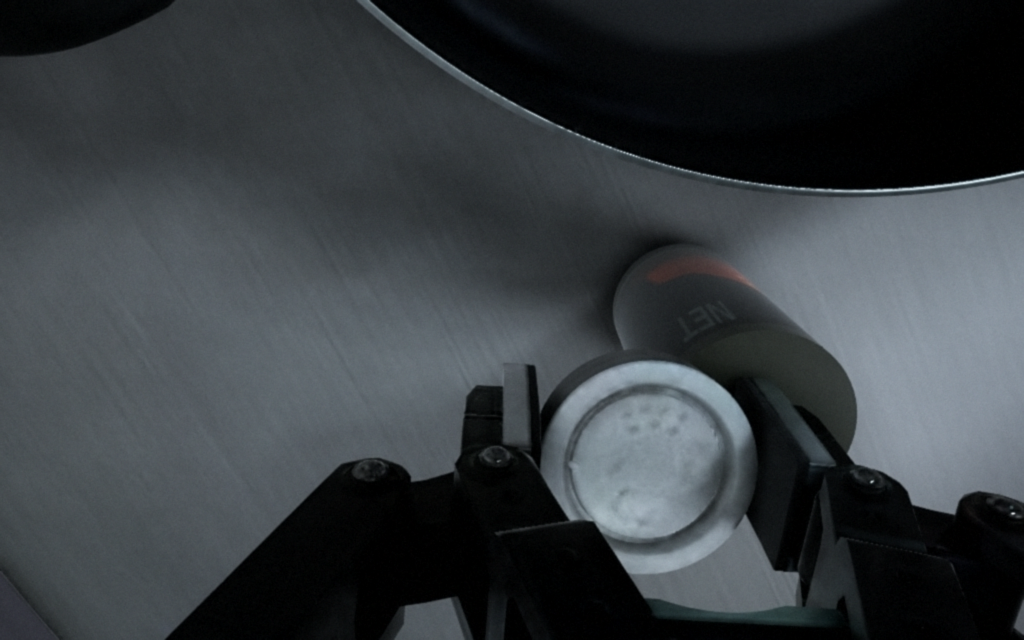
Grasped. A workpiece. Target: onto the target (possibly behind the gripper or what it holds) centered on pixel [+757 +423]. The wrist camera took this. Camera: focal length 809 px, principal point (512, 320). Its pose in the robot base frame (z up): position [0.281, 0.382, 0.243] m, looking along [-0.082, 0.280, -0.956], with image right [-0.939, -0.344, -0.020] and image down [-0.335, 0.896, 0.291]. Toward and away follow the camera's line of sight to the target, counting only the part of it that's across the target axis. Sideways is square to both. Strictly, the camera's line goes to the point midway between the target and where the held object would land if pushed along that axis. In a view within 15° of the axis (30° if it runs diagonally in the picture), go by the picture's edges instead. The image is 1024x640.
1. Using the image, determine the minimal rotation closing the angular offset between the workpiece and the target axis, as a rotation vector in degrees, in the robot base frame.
[-9, 1, 0]
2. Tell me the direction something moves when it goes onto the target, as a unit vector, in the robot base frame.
[0.00, 0.00, -1.00]
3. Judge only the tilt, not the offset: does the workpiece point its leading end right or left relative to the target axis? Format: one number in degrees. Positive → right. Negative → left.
-7.2
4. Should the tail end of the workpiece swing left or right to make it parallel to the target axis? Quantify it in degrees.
left, 7.2°
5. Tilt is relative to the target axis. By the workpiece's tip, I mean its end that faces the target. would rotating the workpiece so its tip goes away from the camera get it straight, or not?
no
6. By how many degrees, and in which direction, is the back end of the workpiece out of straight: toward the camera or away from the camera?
6.2°, toward the camera
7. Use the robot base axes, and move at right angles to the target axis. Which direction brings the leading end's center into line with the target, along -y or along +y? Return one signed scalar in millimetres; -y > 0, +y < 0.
11
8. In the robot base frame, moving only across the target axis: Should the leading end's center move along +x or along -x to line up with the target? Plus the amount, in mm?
-x, 24 mm
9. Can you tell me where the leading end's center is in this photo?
(634, 449)
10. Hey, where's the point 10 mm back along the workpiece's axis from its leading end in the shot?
(645, 465)
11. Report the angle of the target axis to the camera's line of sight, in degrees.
28.5°
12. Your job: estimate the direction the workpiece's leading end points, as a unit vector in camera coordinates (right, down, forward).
[-0.05, -0.14, 0.99]
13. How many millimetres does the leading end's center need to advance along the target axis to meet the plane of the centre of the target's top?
8 mm
